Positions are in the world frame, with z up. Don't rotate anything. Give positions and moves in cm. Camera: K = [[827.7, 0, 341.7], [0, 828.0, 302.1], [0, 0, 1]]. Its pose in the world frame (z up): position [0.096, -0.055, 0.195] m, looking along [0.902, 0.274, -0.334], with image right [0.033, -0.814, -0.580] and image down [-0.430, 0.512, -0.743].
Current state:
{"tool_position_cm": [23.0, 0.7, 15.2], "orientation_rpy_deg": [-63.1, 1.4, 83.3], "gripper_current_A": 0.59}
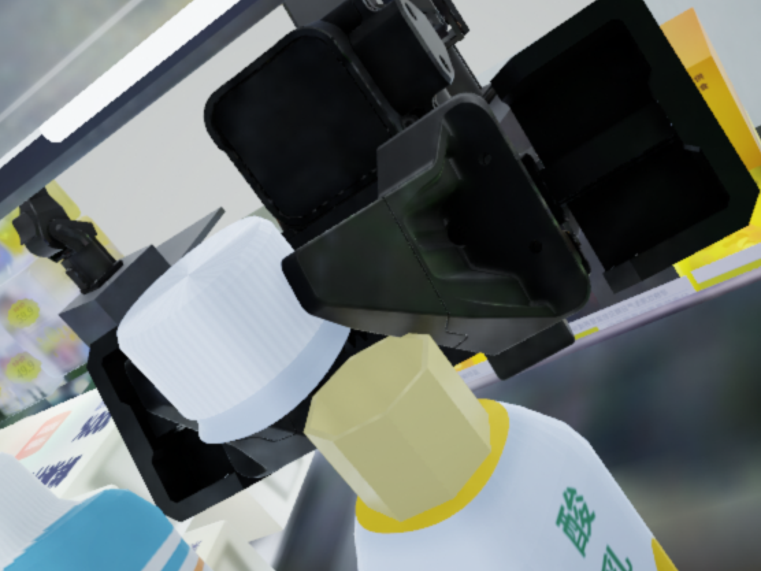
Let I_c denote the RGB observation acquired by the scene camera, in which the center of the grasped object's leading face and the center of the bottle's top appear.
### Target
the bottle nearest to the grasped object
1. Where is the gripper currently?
[23.0, 0.7, 15.2]

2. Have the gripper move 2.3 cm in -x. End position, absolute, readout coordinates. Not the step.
[20.7, 0.7, 15.2]
